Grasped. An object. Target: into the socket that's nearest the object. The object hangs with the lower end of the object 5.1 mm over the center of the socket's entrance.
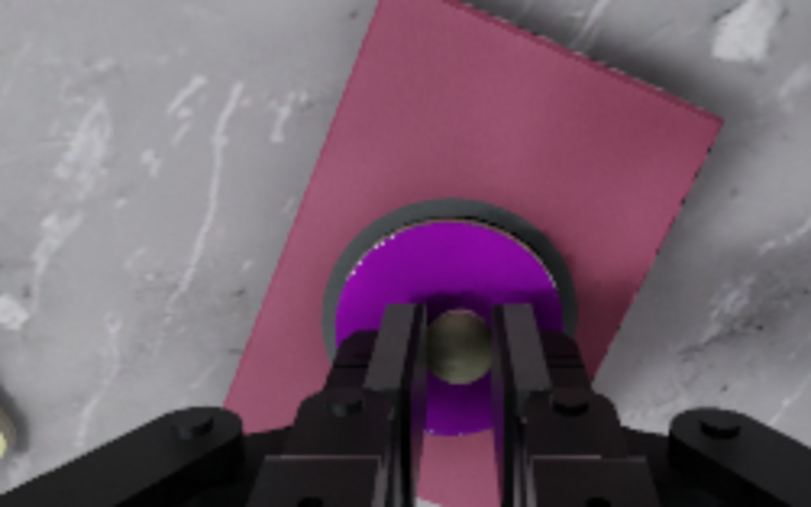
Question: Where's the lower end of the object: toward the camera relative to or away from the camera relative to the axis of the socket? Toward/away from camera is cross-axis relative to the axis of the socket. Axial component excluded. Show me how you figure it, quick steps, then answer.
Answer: Leading end at (450,326), socket at (450,321)
Gap along the axis ≈ 5.1 mm
Pushed straight in, it lands at (449,315)
Its miss has a component of 6.0 px toward the camera
Scale that way ≈ 4.81 px/mm
Offset = 6.0 / 4.81 = 1.2 mm
=> toward
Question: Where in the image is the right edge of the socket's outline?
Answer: (561,312)
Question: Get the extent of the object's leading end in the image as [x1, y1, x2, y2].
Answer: [337, 218, 561, 426]
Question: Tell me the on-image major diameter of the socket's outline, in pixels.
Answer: 222
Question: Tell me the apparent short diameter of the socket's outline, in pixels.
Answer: 205
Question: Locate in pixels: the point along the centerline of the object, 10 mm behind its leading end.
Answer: (448,346)
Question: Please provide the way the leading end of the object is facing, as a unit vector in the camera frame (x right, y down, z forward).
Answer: [-0.01, -0.29, 0.96]
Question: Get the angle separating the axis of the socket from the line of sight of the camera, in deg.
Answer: 22
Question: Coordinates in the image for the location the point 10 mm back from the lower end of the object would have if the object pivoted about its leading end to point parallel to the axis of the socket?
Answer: (451,347)
